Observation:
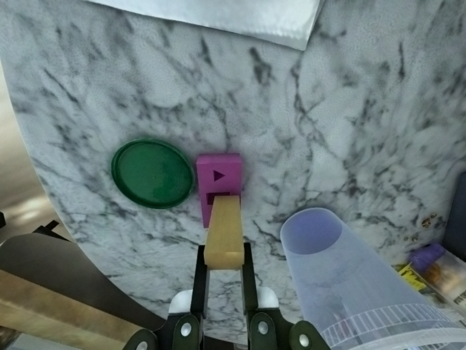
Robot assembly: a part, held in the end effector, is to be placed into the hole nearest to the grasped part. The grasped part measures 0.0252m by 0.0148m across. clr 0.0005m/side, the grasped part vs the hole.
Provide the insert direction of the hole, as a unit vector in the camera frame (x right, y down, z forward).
[-0.06, -0.47, 0.88]
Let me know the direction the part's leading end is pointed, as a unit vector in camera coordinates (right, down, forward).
[-0.01, -0.35, 0.94]
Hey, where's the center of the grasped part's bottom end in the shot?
(227, 201)
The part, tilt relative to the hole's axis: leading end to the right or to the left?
Right
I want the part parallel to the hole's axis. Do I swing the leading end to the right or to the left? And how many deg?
3.1° left
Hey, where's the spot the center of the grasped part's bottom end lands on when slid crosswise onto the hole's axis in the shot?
(218, 201)
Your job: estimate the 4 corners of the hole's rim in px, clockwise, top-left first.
(205, 193), (230, 192), (231, 204), (207, 204)
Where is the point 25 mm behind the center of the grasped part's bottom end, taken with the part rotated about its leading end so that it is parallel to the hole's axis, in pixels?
(228, 218)
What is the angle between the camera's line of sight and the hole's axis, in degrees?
36.5
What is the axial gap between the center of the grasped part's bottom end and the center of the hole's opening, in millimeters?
5
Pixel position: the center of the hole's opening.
(218, 198)
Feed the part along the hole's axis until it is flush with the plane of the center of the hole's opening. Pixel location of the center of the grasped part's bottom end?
(227, 198)
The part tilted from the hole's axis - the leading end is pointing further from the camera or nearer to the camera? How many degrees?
7.8° further
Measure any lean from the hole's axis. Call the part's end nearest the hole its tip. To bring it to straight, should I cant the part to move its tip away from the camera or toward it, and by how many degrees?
Tip toward the camera, 7.8°
